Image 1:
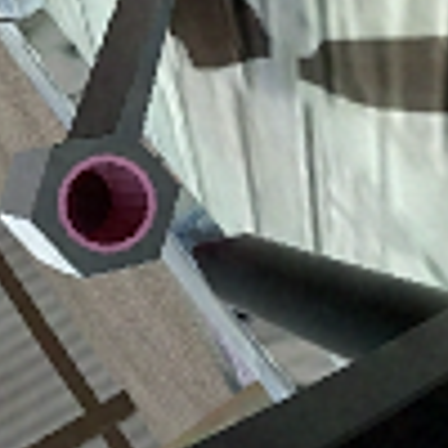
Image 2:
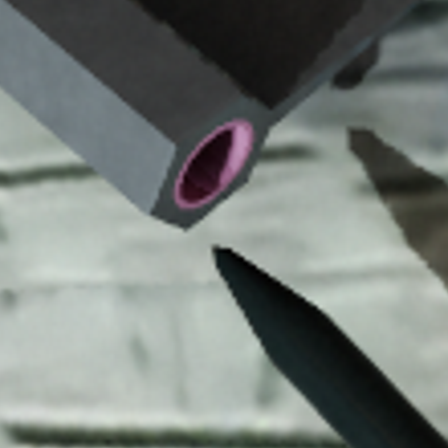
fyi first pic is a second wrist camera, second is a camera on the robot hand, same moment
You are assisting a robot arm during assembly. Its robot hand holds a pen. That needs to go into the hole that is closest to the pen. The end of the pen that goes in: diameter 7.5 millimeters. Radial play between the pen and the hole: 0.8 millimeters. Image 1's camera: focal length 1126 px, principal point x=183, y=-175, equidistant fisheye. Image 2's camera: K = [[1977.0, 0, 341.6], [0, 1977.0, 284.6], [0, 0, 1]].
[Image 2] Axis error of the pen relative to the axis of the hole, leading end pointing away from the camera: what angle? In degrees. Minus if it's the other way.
-3
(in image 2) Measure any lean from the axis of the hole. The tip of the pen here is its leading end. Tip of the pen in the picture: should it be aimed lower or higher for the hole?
lower
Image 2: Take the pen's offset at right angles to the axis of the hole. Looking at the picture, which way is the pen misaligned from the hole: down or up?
Down
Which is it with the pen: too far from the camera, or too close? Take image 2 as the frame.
Too far from the camera, 8.9 mm.
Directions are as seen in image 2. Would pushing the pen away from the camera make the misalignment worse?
Yes
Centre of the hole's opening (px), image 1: x=107, y=203
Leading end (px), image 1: x=195, y=251
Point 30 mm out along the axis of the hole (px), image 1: x=180, y=208
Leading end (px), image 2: x=210, y=244
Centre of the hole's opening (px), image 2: x=214, y=164
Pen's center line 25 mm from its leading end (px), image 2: x=372, y=416
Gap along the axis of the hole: 1.2 mm
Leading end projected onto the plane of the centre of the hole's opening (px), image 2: x=202, y=237
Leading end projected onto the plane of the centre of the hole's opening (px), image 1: x=192, y=250
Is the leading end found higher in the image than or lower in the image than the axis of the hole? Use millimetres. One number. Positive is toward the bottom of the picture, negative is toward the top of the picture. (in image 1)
5.3
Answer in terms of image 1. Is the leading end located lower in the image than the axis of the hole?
Yes
